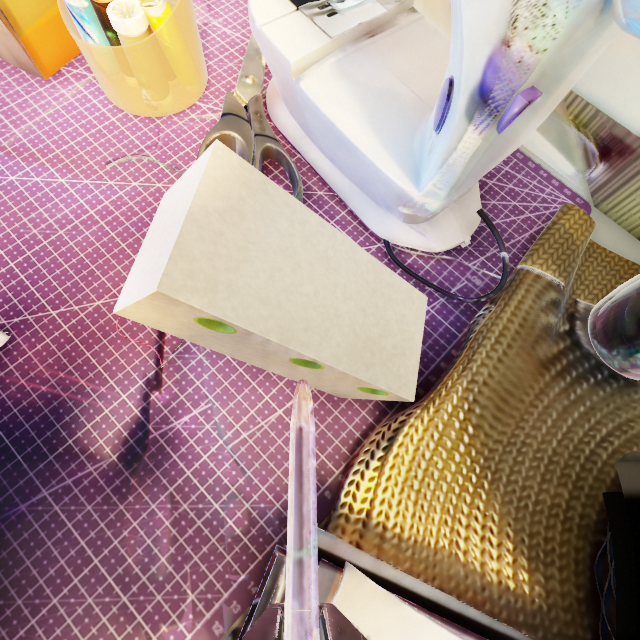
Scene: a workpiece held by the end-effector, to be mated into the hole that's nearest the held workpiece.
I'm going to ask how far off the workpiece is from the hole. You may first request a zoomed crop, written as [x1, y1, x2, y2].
[240, 340, 360, 460]
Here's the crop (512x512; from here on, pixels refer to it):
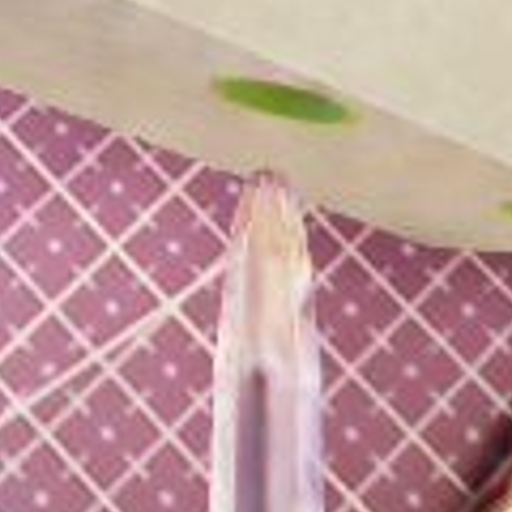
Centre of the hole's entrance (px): (284, 101)
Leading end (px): (268, 168)
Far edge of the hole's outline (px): (281, 115)
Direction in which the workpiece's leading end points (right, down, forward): [-0.03, -0.76, 0.65]
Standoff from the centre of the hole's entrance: 6 mm
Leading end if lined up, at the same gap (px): (268, 168)
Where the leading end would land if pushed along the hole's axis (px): (284, 101)
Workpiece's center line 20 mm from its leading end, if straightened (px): (211, 410)
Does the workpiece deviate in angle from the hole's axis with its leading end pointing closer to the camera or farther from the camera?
Farther
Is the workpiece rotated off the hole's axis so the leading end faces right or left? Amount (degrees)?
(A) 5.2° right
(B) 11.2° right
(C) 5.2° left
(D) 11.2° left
D
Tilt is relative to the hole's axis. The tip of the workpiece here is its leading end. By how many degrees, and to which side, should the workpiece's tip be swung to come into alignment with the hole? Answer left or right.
11.2 degrees, right
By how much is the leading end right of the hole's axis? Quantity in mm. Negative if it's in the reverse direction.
0
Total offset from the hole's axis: 0 mm
